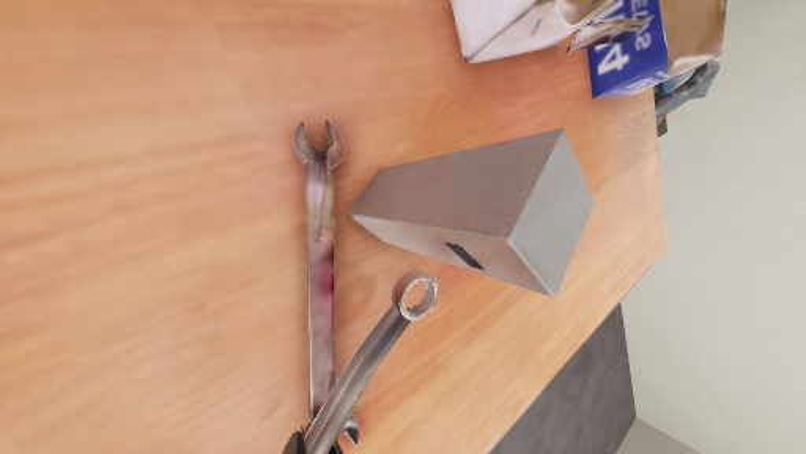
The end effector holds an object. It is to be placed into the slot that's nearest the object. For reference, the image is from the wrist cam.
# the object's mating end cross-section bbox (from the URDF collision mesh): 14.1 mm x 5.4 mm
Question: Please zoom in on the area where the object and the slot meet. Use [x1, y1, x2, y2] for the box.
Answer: [200, 144, 510, 454]
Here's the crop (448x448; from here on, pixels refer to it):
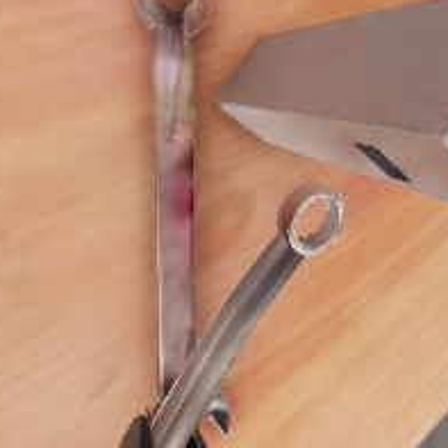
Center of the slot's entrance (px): (383, 163)
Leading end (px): (330, 187)
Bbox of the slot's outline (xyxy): [350, 141, 415, 184]
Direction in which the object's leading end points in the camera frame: [0.52, -0.84, 0.13]
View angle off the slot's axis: 75°
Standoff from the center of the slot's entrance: 12 mm
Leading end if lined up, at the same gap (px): (358, 208)
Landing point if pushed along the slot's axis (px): (358, 139)
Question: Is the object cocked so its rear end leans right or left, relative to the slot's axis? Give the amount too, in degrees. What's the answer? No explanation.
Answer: 1° left
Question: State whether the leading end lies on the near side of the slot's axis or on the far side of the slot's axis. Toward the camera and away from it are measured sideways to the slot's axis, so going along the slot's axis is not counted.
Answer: Near side
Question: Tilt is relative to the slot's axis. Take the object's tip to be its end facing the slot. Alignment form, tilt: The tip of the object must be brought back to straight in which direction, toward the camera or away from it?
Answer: The tip must be brought back 6° away from the camera.
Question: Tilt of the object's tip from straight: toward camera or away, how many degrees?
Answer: Toward, 6°
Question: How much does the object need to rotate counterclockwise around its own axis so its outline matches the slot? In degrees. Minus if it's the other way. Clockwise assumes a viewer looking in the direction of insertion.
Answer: 2
